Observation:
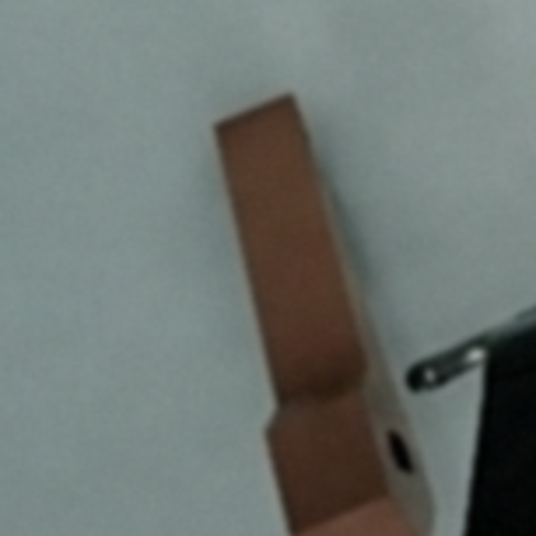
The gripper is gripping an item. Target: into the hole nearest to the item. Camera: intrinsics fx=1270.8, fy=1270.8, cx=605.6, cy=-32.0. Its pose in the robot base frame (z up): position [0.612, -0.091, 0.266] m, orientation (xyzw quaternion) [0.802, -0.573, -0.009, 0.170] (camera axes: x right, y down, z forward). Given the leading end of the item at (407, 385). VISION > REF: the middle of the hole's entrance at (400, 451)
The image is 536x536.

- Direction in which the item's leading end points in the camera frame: [-0.90, 0.44, -0.07]
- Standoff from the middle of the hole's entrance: 5 mm
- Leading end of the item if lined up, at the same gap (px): (430, 438)
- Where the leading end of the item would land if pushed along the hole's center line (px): (377, 398)
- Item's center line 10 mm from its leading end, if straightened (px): (464, 360)

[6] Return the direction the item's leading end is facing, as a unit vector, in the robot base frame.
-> [-0.69, 0.72, 0.02]

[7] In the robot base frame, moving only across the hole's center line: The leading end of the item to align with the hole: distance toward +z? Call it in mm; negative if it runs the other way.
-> 3

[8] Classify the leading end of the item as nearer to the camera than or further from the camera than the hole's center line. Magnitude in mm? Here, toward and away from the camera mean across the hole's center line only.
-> Can't tell exactly from this view: somewhere between 12 mm nearer and 1 mm nearer. I'd look again from closer, or from another side.

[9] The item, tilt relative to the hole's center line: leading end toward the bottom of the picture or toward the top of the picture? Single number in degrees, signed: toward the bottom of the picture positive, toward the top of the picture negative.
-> 3.2

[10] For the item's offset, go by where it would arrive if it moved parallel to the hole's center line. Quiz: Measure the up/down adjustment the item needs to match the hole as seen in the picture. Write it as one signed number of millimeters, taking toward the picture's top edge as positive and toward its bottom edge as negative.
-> -9 mm

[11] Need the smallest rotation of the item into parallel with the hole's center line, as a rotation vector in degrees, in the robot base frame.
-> [-1, -1, -3]
